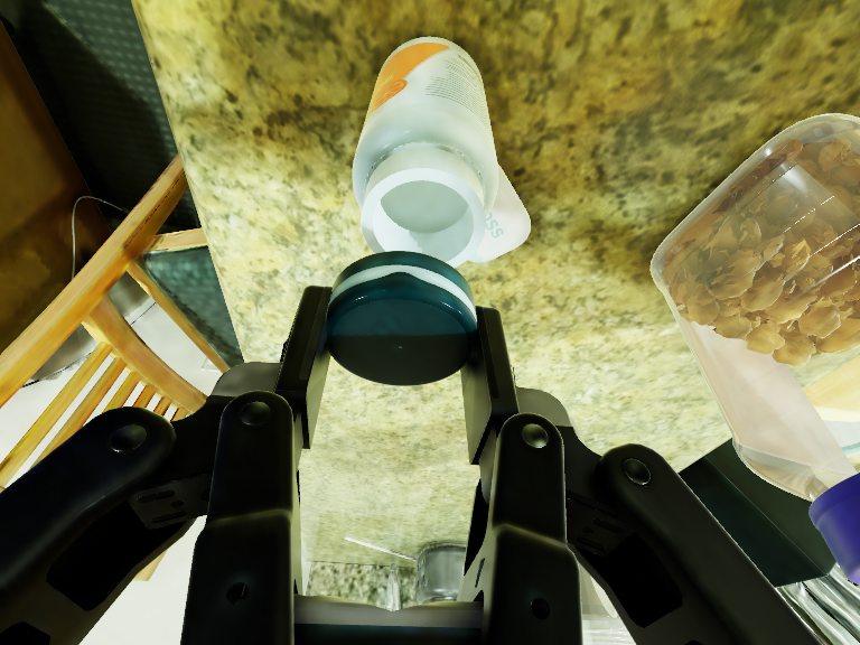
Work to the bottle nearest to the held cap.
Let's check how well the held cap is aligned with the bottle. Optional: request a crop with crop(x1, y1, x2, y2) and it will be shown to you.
crop(140, 90, 490, 440)
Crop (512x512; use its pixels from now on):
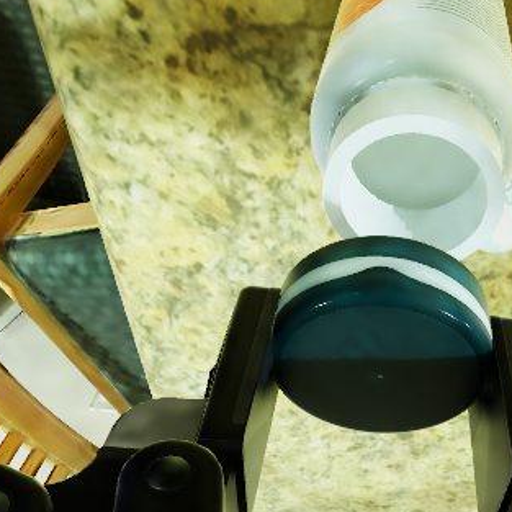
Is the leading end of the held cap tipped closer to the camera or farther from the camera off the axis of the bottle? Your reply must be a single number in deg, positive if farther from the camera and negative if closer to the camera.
0
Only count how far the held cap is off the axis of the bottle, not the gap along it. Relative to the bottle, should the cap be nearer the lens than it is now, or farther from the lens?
Nearer
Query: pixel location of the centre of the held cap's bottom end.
[384, 316]
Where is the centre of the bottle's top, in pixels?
[413, 201]
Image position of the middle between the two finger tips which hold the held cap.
[382, 334]
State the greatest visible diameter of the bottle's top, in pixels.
182
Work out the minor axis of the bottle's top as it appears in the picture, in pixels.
152
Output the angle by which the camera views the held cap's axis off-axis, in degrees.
46
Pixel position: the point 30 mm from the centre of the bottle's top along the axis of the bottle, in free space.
[406, 301]
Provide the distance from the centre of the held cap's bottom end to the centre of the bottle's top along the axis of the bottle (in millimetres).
25.1
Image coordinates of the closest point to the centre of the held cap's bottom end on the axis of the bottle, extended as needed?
[408, 283]
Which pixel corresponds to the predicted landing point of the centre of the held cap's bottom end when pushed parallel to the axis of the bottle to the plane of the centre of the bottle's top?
[392, 235]
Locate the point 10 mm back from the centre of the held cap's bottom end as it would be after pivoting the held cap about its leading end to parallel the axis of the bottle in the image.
[380, 356]
